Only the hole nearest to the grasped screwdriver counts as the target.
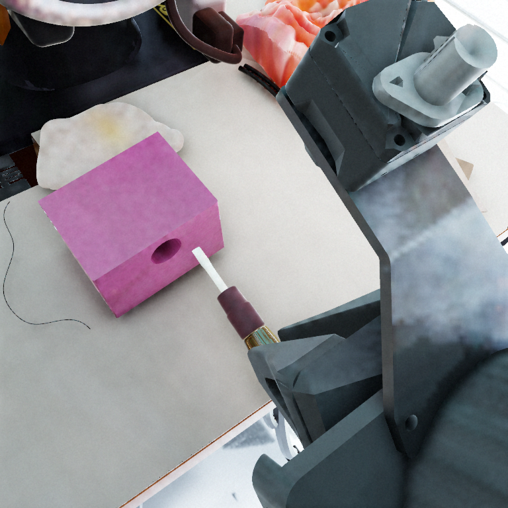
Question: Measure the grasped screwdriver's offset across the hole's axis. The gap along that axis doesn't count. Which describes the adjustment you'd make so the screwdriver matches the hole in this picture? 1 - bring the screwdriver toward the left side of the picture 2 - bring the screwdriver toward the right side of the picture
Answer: 1
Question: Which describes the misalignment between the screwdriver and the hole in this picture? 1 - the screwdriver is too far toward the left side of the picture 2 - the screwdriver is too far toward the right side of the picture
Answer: 2
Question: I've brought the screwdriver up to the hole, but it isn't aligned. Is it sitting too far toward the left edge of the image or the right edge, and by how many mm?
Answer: The right edge, 10.0 mm
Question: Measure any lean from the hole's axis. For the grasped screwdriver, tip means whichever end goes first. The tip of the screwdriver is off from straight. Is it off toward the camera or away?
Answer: toward
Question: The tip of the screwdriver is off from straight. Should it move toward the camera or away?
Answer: away
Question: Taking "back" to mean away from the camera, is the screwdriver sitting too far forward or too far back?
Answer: too far forward
